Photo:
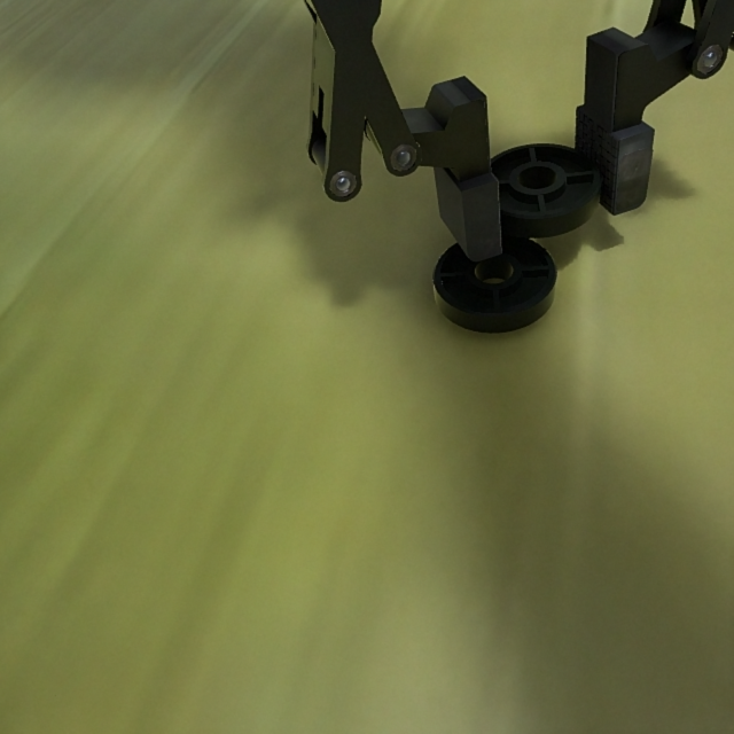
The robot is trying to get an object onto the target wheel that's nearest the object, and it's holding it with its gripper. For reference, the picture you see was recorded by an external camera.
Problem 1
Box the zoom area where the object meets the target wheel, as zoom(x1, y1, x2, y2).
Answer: zoom(310, 10, 700, 400)
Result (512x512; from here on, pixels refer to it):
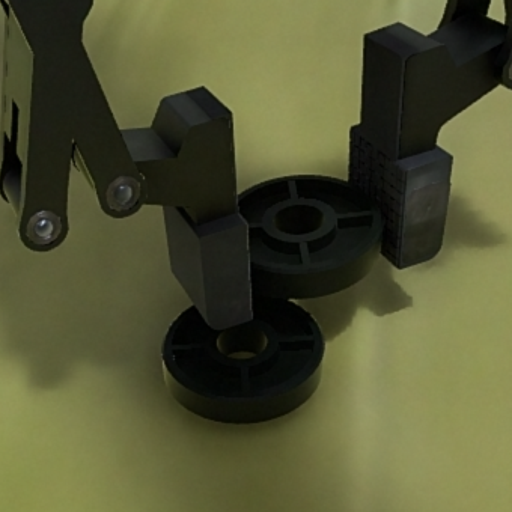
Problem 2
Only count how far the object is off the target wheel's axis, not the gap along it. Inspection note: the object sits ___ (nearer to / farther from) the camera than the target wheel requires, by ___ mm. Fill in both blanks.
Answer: Farther from, 16.6 mm
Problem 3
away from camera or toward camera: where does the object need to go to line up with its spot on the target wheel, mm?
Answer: toward camera, 16.6 mm
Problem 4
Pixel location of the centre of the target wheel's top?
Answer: (241, 341)
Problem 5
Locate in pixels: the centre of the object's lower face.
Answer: (297, 249)
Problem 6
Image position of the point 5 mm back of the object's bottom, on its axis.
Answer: (298, 225)
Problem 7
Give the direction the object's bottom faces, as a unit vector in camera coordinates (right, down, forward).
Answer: [0.17, 0.62, 0.76]
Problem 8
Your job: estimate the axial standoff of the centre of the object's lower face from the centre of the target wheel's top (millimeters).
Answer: 5.9 mm
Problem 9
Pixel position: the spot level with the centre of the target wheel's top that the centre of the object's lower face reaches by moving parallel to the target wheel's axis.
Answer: (296, 277)
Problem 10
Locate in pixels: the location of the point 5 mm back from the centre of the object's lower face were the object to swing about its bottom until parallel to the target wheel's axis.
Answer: (298, 225)
